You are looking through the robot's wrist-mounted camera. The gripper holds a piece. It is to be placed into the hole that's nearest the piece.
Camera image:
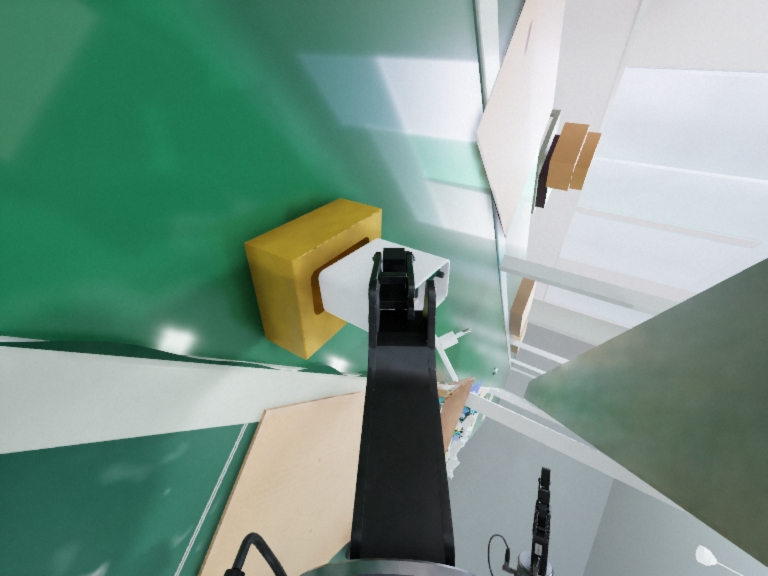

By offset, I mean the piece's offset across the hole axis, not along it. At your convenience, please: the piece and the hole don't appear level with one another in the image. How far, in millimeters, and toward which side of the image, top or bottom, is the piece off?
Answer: Toward the top, 3.0 mm
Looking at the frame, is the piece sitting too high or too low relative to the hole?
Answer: Too high
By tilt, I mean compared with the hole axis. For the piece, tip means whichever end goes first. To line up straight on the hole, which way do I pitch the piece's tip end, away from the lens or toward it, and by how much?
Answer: Toward the lens, 7°
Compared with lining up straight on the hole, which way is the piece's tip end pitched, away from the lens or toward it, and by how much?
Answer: Away from the lens, 7°
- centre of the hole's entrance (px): [343, 274]
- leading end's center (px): [352, 272]
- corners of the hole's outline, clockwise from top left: [309, 273], [369, 234], [369, 274], [315, 318]
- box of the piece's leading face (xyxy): [316, 235, 380, 313]
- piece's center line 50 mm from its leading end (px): [416, 297]
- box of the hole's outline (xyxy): [309, 234, 369, 318]
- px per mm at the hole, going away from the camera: 0.8
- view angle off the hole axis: 58°
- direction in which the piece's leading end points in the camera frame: [-0.79, -0.31, 0.52]
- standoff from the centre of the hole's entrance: 7.2 mm
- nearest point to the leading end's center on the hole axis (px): [352, 277]
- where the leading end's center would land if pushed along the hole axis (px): [343, 269]
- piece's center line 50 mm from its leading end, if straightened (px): [420, 297]
